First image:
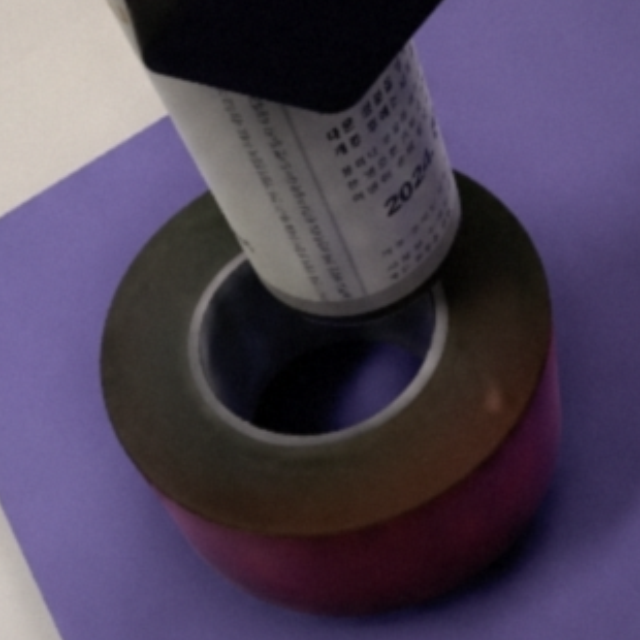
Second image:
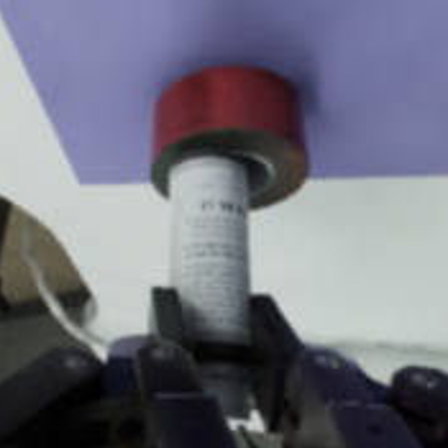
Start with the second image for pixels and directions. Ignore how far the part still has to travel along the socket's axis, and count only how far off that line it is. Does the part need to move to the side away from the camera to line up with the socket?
Yes
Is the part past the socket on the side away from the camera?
No
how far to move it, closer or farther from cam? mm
farther, 9.5 mm
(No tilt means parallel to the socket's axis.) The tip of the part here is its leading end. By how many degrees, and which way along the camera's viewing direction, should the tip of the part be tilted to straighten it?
3.3° away from the camera
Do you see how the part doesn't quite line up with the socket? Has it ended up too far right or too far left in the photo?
It's ended up too far left.
